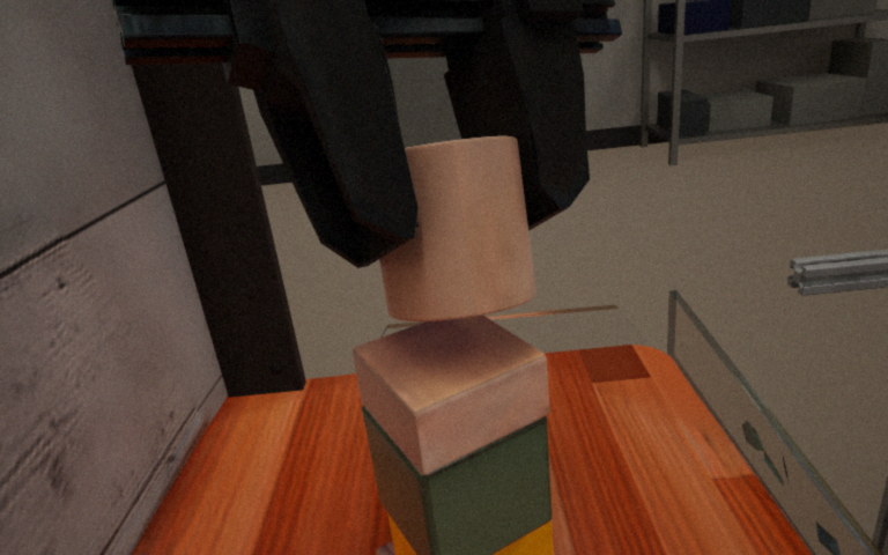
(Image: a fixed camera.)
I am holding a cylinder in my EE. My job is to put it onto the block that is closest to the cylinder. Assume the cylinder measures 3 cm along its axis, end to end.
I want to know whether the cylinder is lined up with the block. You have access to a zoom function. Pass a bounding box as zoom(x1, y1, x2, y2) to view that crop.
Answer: zoom(310, 60, 680, 430)
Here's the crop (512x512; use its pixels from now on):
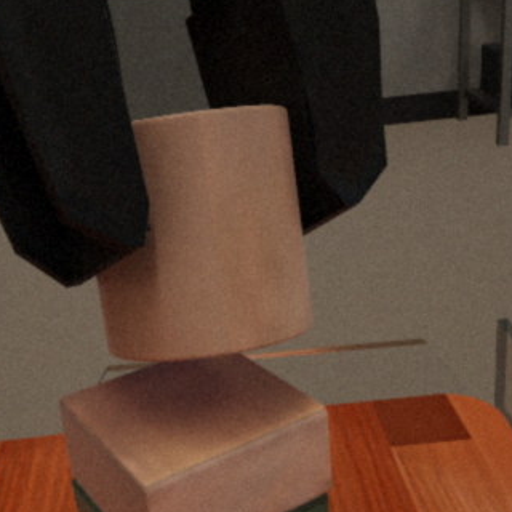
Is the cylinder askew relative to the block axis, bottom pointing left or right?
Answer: right
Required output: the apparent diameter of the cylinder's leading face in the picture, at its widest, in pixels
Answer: 207 px
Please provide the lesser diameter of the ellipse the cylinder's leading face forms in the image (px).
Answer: 37 px
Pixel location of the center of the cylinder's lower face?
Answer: x=210, y=337
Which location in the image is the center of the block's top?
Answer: x=186, y=401
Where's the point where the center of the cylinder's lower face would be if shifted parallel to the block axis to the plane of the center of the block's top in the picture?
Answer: x=216, y=399
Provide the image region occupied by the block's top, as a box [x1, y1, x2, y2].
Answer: [54, 336, 331, 487]
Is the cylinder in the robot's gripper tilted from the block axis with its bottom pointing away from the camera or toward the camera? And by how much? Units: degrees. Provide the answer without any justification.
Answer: toward, 16°
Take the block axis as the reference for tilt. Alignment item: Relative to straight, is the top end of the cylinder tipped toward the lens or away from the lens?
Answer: The top end is tipped 16° away from the lens.
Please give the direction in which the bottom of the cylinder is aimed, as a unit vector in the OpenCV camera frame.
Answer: [0.14, 0.98, 0.13]
